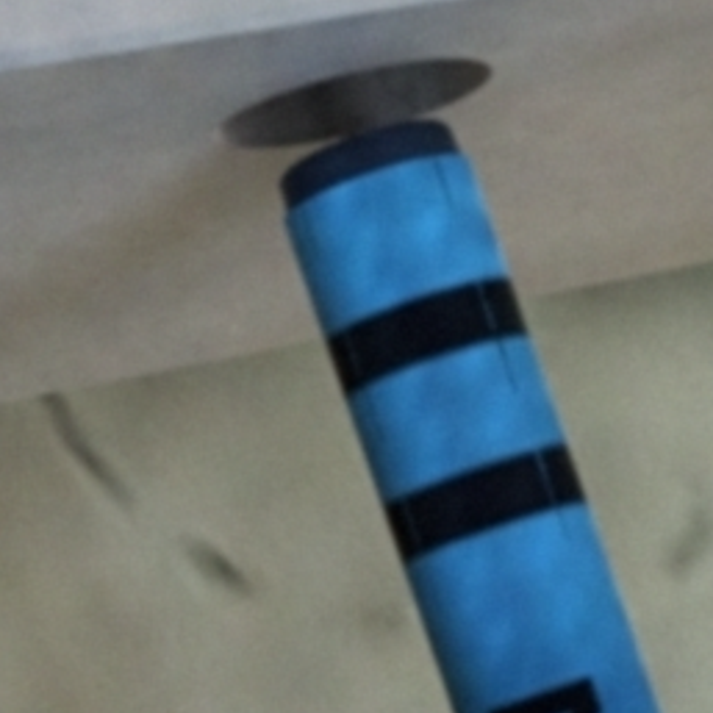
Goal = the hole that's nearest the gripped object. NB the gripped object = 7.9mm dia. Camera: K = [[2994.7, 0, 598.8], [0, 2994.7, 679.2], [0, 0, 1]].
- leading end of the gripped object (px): [361, 148]
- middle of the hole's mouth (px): [353, 105]
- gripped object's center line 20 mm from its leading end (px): [524, 618]
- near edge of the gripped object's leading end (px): [356, 130]
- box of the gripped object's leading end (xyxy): [274, 113, 448, 182]
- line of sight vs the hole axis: 78 deg
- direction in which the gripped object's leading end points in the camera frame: [-0.33, -0.94, 0.01]
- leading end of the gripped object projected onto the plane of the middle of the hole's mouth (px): [350, 102]
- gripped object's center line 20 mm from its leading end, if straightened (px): [482, 631]

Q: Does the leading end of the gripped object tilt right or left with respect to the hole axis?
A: left

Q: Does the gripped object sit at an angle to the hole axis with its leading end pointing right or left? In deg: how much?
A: left, 5 deg
